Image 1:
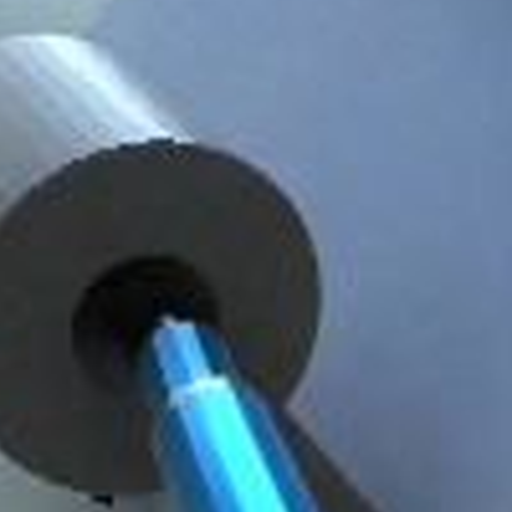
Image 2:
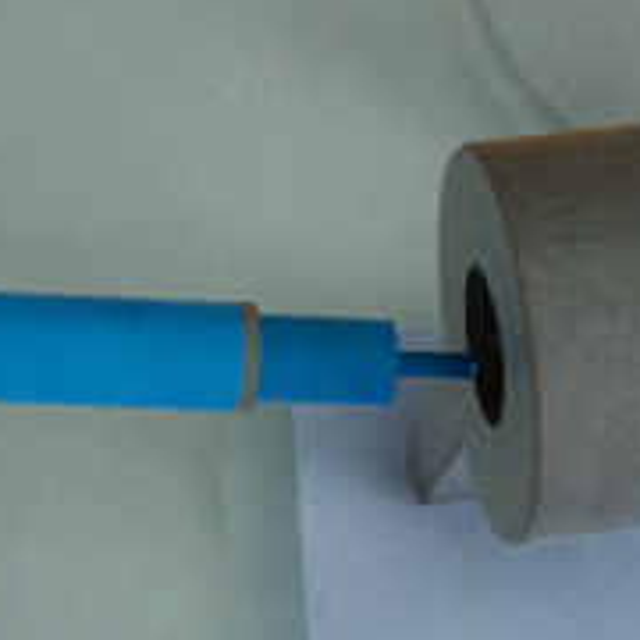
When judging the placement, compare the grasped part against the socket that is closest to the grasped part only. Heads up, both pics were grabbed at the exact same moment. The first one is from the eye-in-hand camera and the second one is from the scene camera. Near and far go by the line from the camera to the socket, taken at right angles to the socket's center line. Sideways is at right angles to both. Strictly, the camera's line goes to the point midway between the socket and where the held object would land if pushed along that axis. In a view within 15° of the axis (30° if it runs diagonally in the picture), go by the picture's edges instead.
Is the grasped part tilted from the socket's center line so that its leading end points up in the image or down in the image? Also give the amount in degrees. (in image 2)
Down, 9°
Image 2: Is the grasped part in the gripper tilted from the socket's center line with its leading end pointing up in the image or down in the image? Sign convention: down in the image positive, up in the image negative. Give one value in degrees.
9
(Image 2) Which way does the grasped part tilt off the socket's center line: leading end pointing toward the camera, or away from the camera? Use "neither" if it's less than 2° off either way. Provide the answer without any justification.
neither
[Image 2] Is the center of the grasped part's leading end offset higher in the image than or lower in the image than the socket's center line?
Lower
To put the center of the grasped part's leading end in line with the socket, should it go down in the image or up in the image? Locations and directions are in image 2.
Up
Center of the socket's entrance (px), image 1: (146, 327)
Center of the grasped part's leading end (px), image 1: (166, 321)
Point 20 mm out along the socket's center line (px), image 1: (214, 409)
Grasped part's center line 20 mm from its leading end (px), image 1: (203, 414)
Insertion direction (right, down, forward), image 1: [-0.43, -0.21, 0.88]
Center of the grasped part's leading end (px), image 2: (478, 367)
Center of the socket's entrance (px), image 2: (484, 345)
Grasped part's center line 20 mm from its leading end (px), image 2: (282, 359)
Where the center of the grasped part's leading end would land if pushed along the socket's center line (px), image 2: (486, 366)
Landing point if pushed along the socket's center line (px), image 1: (163, 318)
